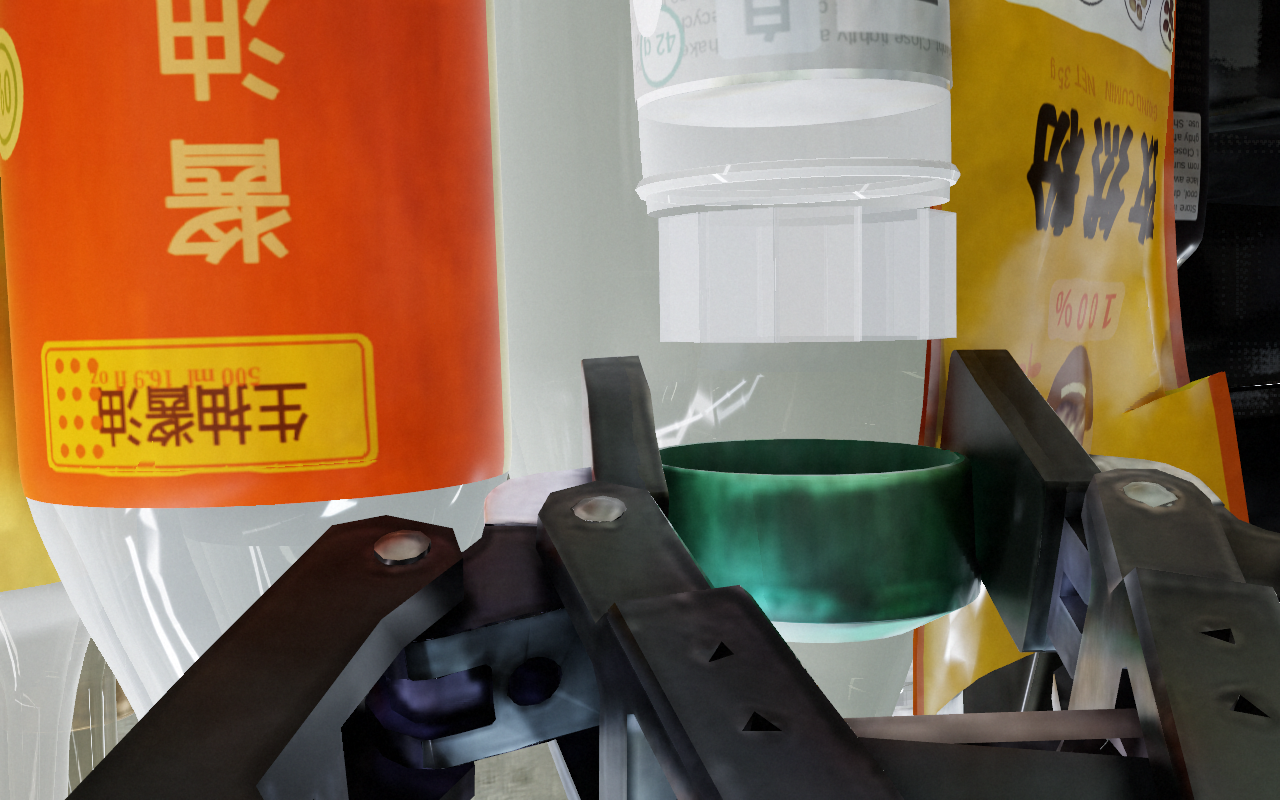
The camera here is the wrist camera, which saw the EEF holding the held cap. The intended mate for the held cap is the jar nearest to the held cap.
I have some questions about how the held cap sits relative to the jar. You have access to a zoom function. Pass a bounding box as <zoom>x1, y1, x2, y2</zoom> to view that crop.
<zoom>580, 270, 1110, 800</zoom>
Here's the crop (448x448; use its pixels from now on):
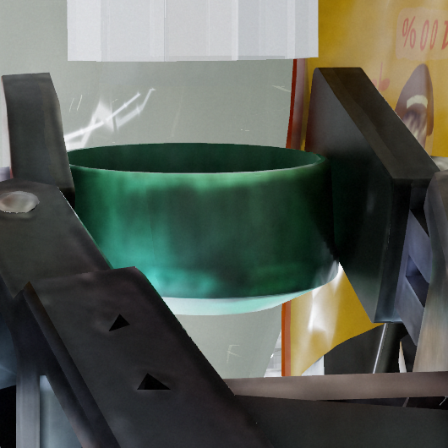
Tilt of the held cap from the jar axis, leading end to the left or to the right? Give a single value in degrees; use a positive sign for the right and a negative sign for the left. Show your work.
Leading end at (186, 156)
10 mm back along its center line: (187, 225)
If it were straight, that would be at (188, 225)
The difference has a component of 1.0 px to the left
At about 6.97 px/mm, that's 1.0 / 6.97 = 0.1 mm
Its rear end leans asin(0.1 / 10) = 1° that way, so its leading end points to the right
Answer: 1
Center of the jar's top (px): (188, 59)
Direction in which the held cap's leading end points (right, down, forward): [-0.01, -1.00, -0.07]
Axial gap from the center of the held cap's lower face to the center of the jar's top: 13.9 mm
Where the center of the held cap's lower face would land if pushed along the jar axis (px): (185, 59)
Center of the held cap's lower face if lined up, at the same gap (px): (190, 155)
